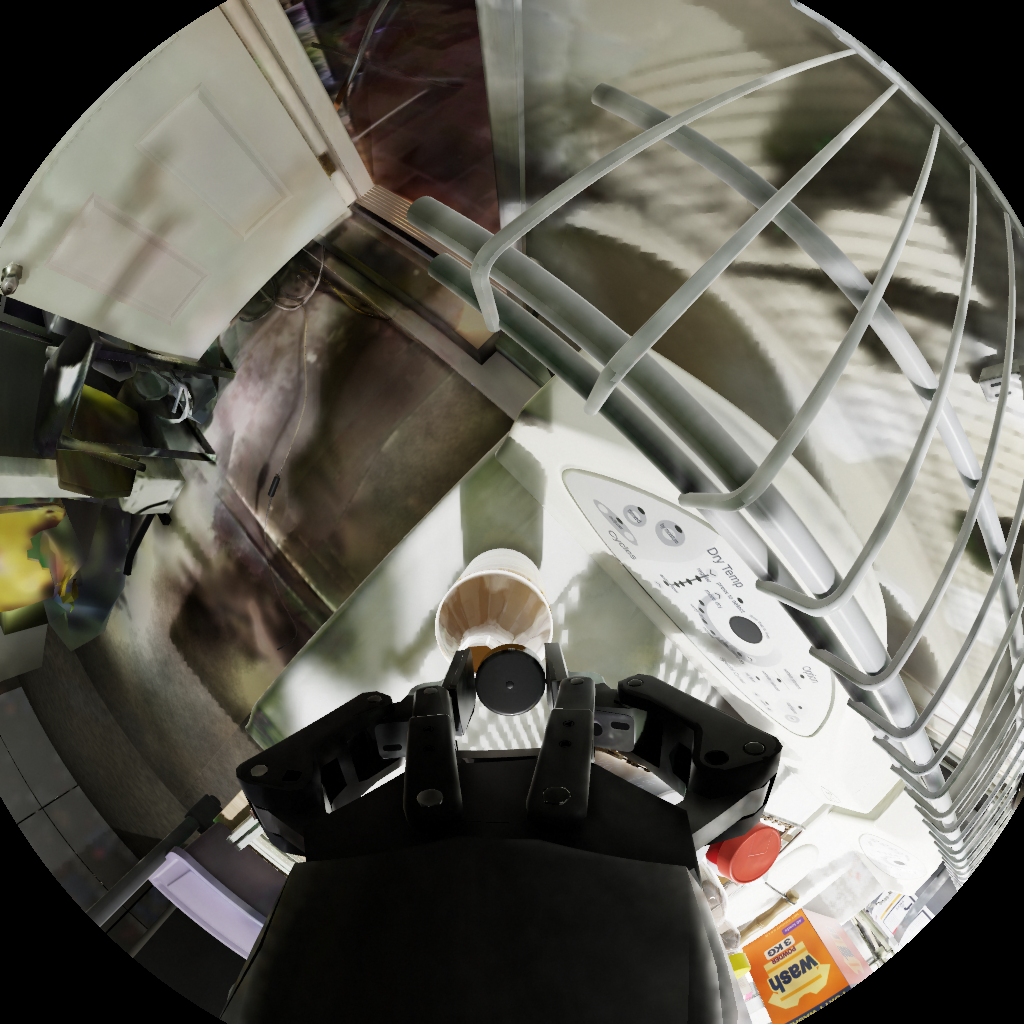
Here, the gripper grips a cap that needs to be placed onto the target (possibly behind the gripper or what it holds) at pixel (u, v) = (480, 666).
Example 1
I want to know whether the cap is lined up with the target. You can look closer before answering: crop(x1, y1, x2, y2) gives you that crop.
crop(400, 580, 600, 780)
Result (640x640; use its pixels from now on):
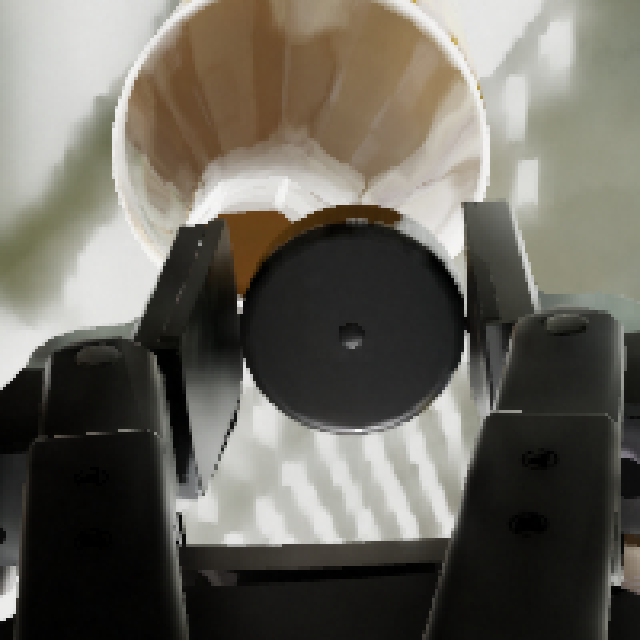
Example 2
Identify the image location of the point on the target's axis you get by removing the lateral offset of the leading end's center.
(253, 286)
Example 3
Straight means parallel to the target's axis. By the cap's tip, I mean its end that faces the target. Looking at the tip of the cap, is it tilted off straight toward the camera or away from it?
Away
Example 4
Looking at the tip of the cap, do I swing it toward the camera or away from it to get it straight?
Toward
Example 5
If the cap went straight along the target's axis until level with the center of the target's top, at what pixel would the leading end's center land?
(356, 299)
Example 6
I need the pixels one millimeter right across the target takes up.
7.2
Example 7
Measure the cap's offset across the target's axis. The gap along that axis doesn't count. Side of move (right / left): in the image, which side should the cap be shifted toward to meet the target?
Left
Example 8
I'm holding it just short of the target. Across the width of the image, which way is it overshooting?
To the right.
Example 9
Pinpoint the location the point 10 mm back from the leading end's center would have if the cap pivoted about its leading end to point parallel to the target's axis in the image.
(352, 340)
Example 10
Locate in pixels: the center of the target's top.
(256, 278)
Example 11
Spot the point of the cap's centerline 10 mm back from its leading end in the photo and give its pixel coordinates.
(351, 328)
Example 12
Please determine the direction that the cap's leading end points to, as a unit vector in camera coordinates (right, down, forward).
[0.05, 0.14, 0.99]
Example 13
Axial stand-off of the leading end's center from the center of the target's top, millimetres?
3.0 mm
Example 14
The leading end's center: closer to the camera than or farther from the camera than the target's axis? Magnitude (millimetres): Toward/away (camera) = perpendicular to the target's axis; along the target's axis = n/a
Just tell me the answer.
farther, 0.5 mm
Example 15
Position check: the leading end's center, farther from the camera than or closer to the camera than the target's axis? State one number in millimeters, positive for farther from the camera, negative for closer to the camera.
0.5
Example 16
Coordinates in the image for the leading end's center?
(355, 308)
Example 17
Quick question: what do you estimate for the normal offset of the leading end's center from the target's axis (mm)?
14.1 mm
